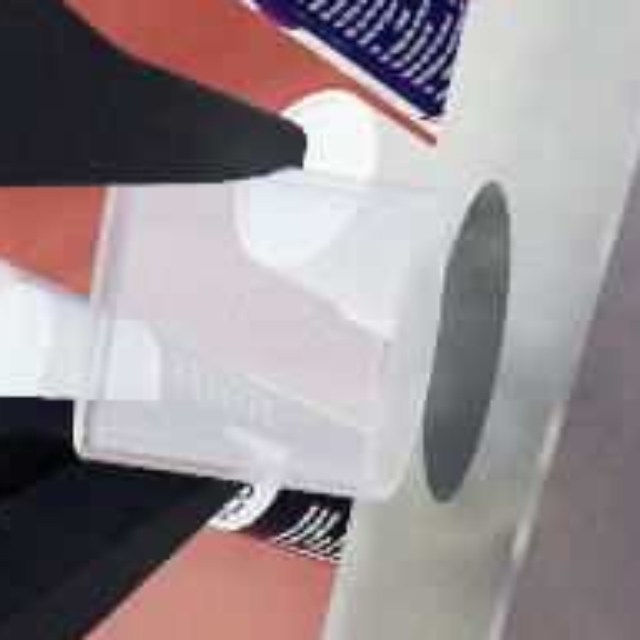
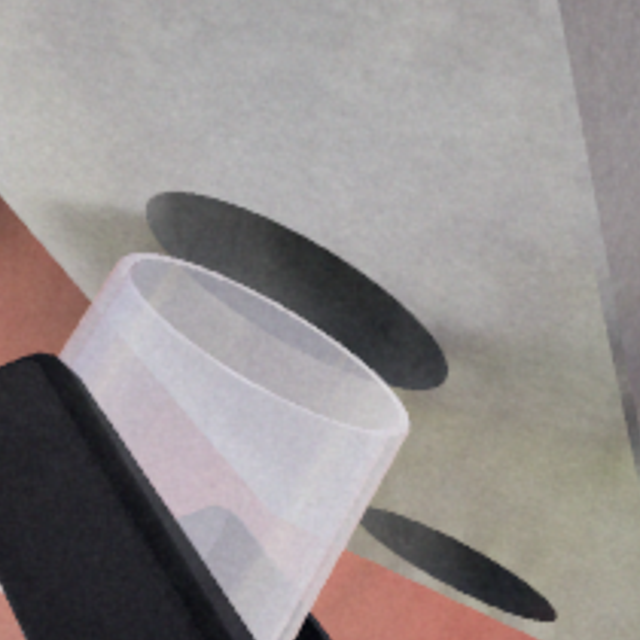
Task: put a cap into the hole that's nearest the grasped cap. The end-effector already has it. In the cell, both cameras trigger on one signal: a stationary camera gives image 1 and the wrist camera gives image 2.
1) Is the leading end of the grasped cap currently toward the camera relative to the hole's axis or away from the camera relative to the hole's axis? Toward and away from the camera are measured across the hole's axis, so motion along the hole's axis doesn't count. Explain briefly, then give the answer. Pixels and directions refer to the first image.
The first image: leading end at (405, 346), hole at (462, 342)
The second image: leading end at (264, 348), hole at (295, 296)
Let g be the gap along the axis, d the offset away from the first image's camera, and s the offset downward in the first image
s ≈ 1.0 mm
In the first image it looks 4.4 mm out along the axis: 0.98 g + 0.21 d = 4.4
In the second image it looks 0.0 mm across the axis (right is positive): -0.65 d + 0.76 s = 0.0
Solving: g = 4.2 mm, d = 1.2 mm
So: Away
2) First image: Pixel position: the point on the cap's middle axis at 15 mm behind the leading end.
(219, 317)
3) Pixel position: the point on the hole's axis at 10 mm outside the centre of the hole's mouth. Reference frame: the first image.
(339, 322)
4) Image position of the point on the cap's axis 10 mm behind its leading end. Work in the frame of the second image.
(197, 461)
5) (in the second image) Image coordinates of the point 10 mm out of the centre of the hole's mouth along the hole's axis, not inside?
(229, 408)
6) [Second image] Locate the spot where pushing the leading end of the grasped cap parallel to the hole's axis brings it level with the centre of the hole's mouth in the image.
(291, 301)
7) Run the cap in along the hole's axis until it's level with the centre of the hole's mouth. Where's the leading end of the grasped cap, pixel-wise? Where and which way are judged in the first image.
(457, 354)
